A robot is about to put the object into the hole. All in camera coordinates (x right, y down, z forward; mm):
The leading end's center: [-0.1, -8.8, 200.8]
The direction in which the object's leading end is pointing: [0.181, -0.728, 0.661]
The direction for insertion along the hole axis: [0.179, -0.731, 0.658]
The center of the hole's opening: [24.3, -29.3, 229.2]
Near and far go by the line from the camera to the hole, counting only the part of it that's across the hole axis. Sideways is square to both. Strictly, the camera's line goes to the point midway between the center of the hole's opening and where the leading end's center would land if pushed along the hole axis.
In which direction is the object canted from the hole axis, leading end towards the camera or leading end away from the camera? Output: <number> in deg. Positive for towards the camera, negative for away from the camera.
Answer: 0

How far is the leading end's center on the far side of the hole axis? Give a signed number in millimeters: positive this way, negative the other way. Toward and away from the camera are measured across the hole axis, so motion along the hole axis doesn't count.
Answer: -5

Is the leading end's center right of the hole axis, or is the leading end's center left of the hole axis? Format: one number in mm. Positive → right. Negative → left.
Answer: -19
